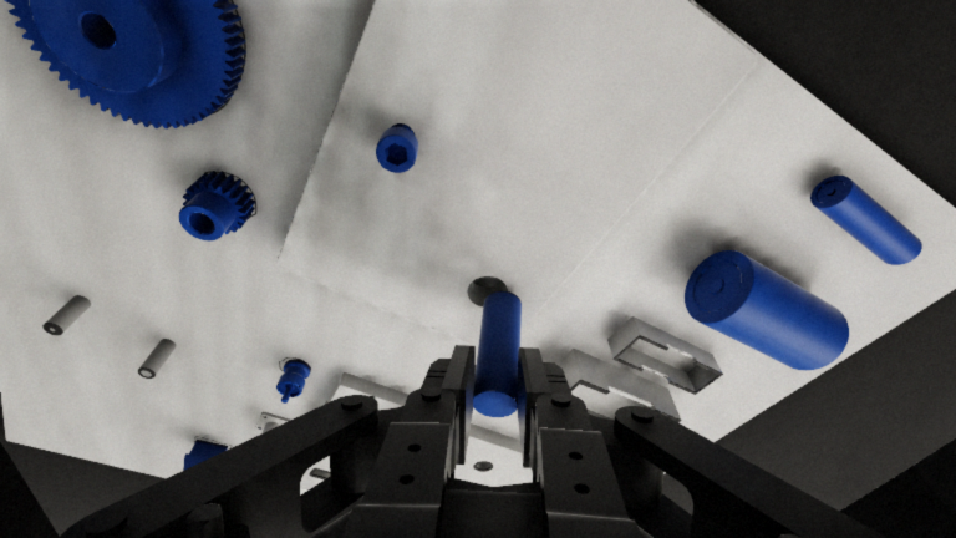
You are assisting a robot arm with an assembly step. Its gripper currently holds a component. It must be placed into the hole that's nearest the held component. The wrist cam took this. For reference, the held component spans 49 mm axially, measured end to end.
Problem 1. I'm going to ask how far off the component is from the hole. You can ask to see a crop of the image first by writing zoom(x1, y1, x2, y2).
zoom(370, 230, 550, 410)
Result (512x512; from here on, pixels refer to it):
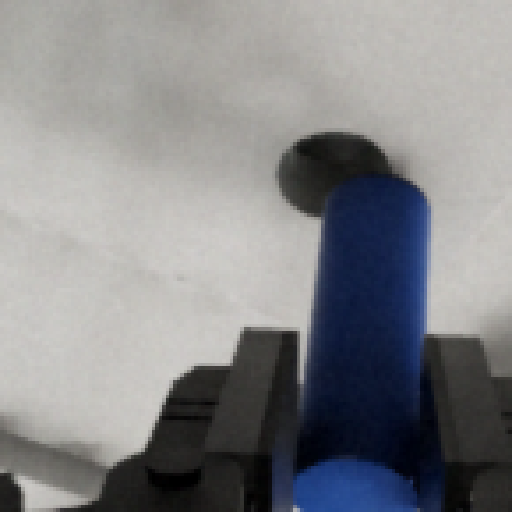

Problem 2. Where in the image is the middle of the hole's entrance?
(334, 177)

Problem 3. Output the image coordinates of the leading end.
(377, 209)

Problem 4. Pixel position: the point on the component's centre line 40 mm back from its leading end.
(359, 435)

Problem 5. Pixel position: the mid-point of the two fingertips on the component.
(357, 432)

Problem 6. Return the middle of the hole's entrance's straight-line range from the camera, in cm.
19.1 cm

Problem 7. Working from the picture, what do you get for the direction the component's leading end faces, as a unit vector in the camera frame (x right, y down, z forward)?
[0.10, -0.64, 0.76]

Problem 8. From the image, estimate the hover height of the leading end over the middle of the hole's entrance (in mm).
2.5 mm

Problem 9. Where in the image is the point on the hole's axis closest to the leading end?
(334, 188)

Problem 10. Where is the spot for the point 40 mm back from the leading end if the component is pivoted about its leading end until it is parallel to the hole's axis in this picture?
(391, 425)

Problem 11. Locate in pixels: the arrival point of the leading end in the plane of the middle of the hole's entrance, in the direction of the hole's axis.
(376, 198)

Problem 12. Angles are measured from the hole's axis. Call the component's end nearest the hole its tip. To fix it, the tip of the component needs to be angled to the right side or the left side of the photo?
It needs to be angled to the left side.

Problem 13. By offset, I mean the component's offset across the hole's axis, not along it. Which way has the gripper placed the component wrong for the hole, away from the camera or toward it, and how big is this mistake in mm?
Away from the camera, 4.5 mm.

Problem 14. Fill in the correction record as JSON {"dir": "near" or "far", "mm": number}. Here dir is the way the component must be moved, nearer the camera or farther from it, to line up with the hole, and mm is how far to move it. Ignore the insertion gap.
{"dir": "near", "mm": 4.5}

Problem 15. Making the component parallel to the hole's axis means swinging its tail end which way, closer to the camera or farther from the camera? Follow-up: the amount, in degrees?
Closer, 2.7°

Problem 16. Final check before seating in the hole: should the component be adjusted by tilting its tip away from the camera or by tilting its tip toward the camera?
It should be adjusted by tilting its tip 2.7° away from the camera.

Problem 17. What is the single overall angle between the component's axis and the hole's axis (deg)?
6.5°
